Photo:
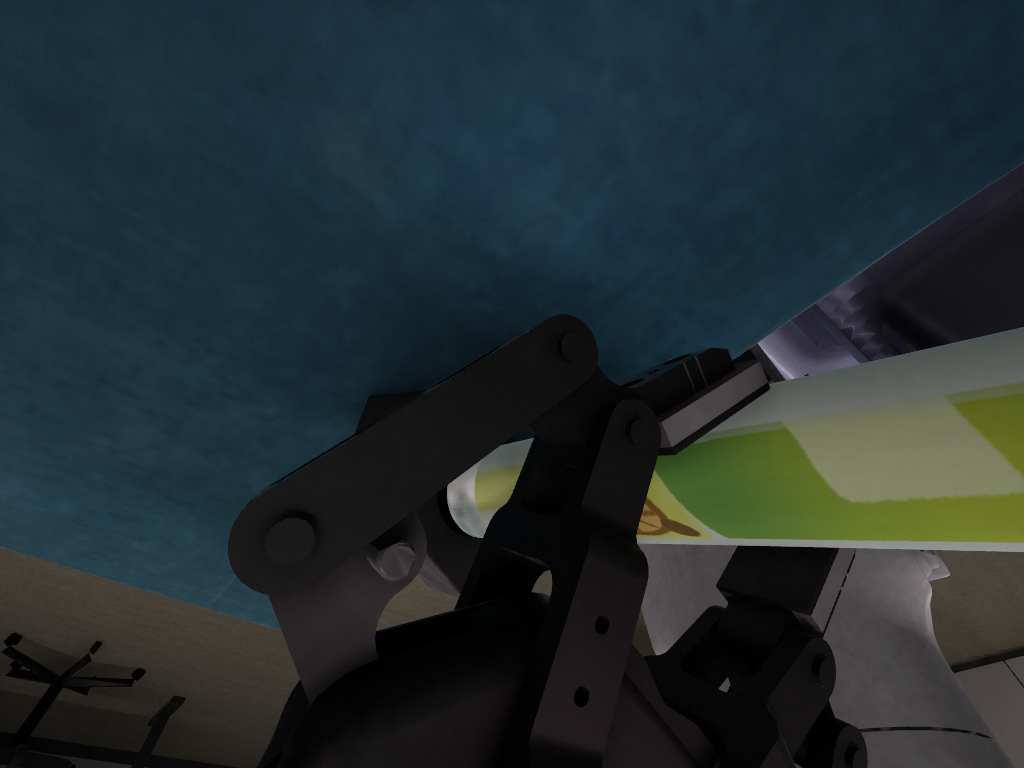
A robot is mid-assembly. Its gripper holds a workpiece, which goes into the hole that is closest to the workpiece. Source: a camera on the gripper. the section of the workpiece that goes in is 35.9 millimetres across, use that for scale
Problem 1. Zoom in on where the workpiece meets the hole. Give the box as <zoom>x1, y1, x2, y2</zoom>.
<zoom>320, 190, 780, 650</zoom>
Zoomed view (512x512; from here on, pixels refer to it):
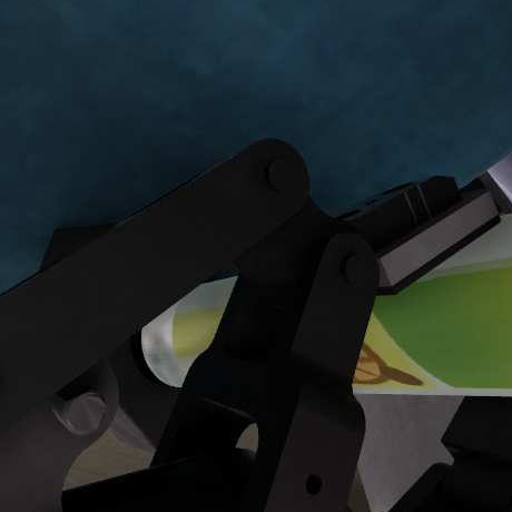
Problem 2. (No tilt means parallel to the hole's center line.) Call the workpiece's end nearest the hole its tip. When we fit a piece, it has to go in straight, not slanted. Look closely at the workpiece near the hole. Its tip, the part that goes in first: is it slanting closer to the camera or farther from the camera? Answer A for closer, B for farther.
A
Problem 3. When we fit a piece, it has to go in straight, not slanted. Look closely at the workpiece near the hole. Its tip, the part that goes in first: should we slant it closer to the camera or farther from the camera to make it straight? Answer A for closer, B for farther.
B
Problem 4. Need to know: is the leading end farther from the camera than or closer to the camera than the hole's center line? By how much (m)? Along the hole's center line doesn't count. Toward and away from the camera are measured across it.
closer, 0.003 m
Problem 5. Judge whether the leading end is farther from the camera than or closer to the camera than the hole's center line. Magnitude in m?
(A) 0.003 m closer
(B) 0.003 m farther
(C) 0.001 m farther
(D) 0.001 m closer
A
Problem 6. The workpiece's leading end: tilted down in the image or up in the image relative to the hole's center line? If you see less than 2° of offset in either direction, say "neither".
down
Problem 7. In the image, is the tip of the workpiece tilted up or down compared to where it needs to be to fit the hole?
down
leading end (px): [177, 338]
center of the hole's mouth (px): [170, 338]
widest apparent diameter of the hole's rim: 93 px
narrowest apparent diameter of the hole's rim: 76 px
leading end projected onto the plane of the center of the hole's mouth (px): [162, 338]
